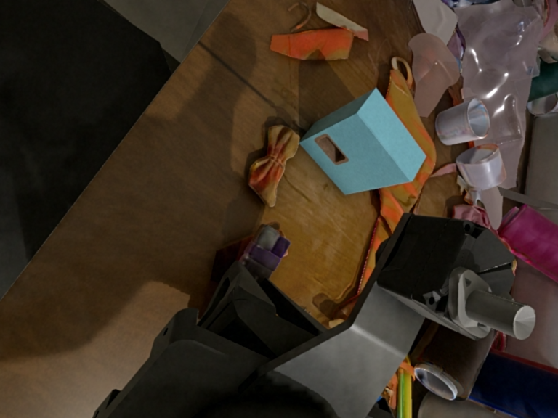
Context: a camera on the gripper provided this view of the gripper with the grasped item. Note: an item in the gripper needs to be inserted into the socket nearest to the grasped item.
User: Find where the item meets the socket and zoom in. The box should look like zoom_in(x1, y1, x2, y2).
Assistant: zoom_in(220, 60, 460, 300)
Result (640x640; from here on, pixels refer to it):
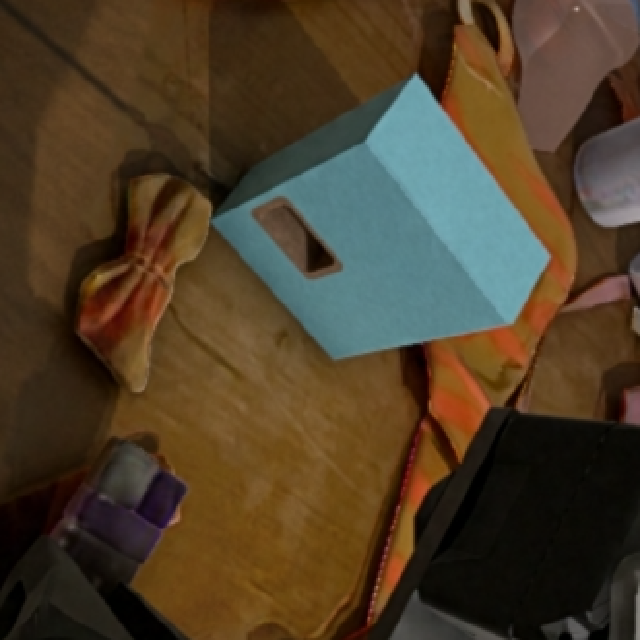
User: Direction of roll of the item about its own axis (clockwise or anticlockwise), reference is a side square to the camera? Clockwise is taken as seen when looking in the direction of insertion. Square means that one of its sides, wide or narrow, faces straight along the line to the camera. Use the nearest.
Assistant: Clockwise
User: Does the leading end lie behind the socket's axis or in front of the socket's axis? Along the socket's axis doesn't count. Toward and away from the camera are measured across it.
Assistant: In front
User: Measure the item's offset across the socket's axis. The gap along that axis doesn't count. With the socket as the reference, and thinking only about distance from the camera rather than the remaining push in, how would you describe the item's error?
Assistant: Closer to the camera than the target
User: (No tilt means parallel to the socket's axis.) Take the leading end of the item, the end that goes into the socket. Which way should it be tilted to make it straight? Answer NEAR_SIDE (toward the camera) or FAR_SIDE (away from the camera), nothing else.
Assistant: FAR_SIDE
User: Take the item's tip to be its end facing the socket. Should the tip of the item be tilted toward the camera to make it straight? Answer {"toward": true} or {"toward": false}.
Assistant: {"toward": false}
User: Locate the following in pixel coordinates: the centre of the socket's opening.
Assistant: [296, 239]
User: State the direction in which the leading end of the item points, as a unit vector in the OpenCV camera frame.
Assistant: [0.52, -0.84, 0.12]
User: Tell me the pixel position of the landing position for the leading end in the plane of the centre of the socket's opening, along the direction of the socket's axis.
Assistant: [315, 235]
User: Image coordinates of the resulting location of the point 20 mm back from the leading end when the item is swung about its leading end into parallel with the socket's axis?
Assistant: [104, 521]
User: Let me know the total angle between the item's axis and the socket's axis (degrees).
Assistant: 17
